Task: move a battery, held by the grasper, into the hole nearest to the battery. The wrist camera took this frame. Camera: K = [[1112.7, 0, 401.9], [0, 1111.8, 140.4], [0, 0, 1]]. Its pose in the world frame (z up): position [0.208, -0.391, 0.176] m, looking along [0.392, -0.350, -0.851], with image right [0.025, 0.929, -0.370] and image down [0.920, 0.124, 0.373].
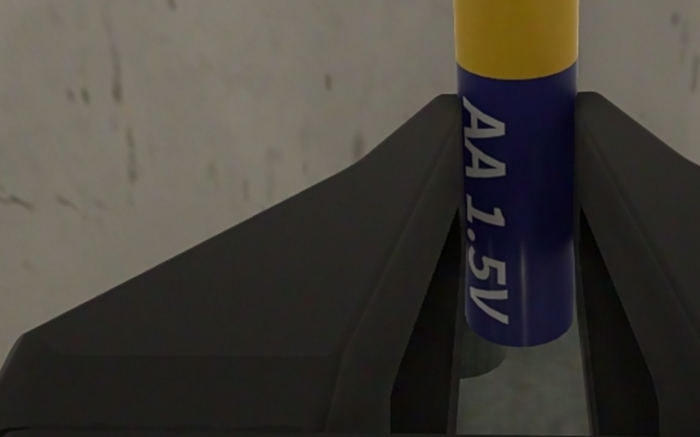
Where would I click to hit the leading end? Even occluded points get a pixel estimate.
(519, 315)
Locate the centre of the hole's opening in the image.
(450, 345)
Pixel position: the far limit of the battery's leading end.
(520, 285)
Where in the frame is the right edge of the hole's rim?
(507, 350)
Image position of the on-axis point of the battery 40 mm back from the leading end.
(516, 18)
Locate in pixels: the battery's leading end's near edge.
(518, 349)
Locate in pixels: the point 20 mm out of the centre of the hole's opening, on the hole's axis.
(458, 210)
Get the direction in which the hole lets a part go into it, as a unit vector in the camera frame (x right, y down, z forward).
[-0.03, 0.91, 0.41]
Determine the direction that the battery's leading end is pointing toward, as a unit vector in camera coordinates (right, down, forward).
[0.06, 0.89, 0.45]
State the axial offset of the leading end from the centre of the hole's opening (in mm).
6.9 mm
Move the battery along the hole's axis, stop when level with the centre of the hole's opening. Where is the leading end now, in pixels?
(515, 361)
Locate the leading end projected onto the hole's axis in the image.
(453, 300)
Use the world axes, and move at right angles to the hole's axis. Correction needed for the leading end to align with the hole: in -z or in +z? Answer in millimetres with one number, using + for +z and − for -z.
0.0
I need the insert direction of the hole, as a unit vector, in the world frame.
[1.00, -0.06, 0.00]
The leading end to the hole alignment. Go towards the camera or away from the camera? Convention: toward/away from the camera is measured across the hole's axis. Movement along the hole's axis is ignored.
away
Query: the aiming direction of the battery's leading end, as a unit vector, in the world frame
[1.00, 0.00, -0.08]
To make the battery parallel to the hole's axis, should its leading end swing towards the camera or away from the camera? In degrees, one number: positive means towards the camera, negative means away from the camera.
3.3
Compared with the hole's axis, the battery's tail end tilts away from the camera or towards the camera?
towards
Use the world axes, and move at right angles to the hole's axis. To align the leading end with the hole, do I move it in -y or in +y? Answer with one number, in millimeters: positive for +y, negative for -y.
-8.8
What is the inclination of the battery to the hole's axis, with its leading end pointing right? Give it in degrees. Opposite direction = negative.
4.8
